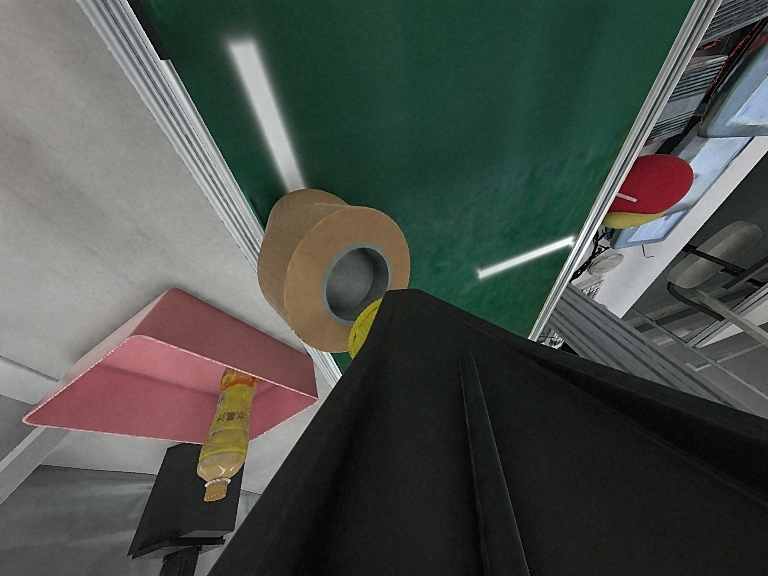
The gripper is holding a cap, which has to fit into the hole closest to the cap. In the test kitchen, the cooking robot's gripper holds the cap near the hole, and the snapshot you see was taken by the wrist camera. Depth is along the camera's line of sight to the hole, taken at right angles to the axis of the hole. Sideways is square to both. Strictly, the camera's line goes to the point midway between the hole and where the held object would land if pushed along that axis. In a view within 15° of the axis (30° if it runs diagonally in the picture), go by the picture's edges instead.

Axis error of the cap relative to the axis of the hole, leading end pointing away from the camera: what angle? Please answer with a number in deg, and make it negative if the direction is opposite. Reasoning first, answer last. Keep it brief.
If it were straight, the cap would be seen about 52° from end-on
It's seen about 49° from end-on
Its tail end leans 52 - 49 = 3° nearer to the camera, so its leading end points further from the camera
=> 3

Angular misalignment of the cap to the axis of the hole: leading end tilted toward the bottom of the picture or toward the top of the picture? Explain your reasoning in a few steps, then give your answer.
Leading end at (384, 331)
10 mm back along its center line: (400, 345)
If it were straight, that would be at (402, 343)
The difference has a component of 3.4 px toward the bottom of the picture
At about 2.8 px/mm, that's 3.4 / 2.8 = 1.2 mm
Its tail end leans asin(1.2 / 10) = 7° that way, so its leading end points toward the top of the picture
=> up
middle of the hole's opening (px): (360, 285)
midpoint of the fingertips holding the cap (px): (409, 322)
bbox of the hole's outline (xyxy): [326, 247, 388, 320]
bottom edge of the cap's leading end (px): (361, 365)
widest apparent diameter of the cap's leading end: 82 px
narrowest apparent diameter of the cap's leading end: 54 px
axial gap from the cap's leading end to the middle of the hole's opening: 20.8 mm
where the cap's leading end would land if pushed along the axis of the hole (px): (354, 311)
